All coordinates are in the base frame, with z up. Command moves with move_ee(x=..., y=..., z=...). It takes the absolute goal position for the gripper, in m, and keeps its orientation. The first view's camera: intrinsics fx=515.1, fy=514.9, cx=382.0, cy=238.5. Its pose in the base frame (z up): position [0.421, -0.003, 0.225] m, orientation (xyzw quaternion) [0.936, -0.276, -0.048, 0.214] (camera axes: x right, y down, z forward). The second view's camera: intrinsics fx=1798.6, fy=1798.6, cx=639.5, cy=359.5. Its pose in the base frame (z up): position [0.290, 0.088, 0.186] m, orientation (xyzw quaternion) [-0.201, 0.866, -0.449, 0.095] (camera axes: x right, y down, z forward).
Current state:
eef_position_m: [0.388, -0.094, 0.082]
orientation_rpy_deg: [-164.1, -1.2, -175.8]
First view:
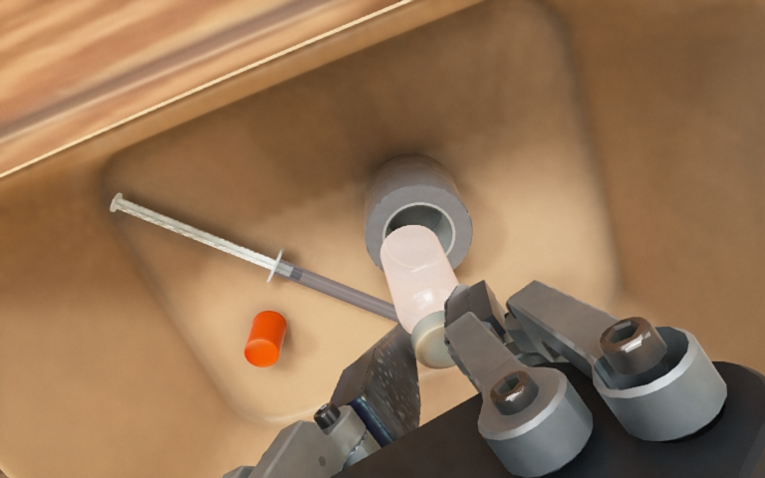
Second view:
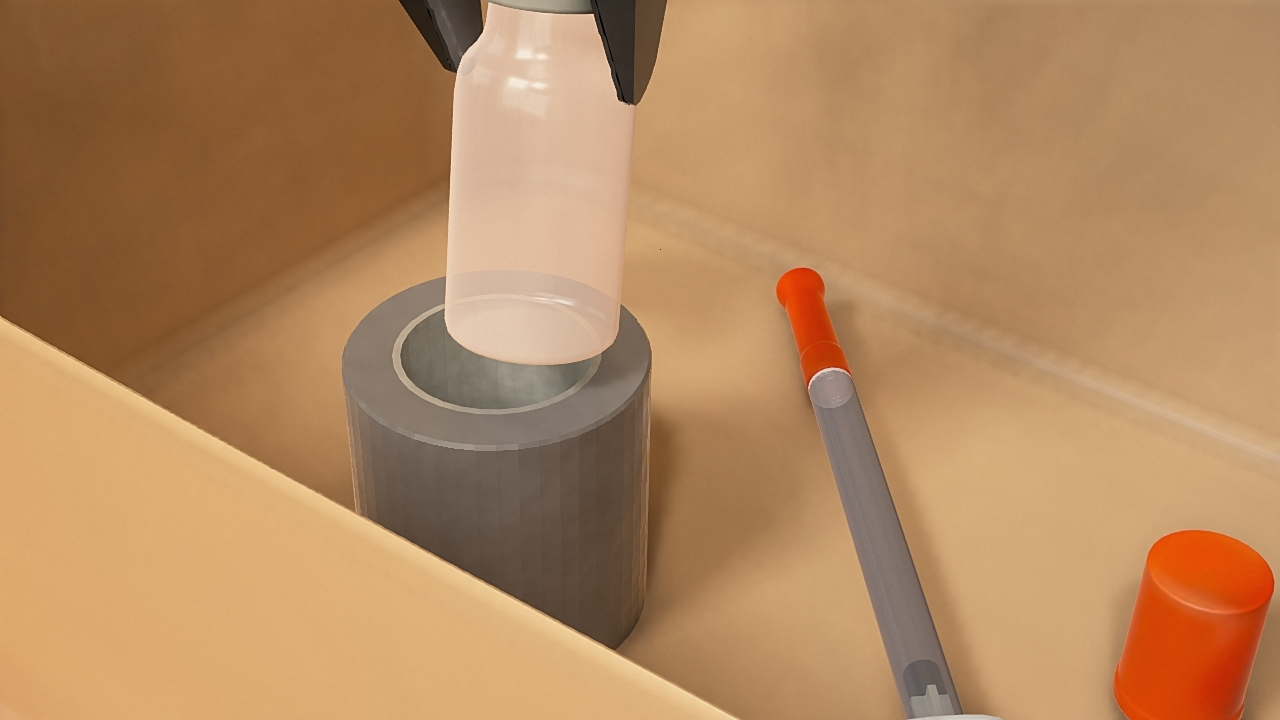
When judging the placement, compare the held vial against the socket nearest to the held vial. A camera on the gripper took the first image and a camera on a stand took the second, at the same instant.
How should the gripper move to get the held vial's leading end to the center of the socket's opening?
move_ee(x=0.393, y=-0.094, z=0.078)
